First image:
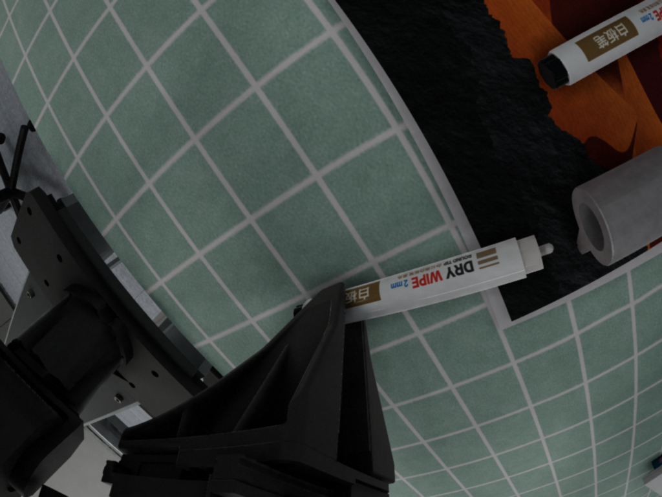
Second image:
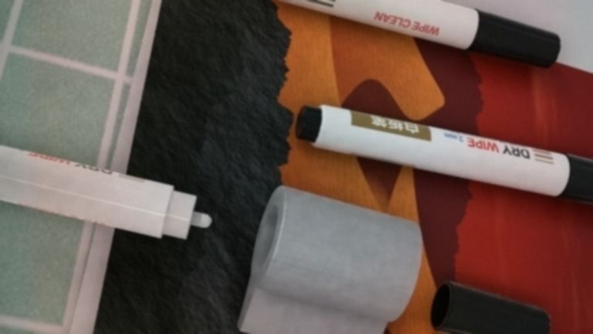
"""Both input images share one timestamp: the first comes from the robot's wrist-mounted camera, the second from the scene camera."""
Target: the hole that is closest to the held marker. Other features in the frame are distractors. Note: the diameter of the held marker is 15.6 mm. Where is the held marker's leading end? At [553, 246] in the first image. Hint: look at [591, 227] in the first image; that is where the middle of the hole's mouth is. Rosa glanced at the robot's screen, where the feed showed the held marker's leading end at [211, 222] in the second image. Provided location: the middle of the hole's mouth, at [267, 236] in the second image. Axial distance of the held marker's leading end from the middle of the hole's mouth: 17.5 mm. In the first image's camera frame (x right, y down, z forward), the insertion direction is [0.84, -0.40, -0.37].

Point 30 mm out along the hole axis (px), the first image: [524, 259]
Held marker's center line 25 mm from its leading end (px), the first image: [492, 266]
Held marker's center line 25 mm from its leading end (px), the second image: [128, 202]
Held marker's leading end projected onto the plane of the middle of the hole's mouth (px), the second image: [267, 237]
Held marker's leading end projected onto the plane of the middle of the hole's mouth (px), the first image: [591, 227]
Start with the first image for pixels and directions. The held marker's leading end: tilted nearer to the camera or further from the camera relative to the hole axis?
Nearer
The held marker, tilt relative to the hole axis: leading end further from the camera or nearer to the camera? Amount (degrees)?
6° nearer
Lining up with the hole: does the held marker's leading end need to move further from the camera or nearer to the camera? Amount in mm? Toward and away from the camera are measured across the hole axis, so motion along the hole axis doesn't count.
0 mm
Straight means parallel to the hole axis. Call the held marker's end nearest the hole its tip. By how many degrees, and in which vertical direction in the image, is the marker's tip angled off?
7° down
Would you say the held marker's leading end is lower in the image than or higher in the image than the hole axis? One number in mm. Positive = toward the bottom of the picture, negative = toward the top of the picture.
0
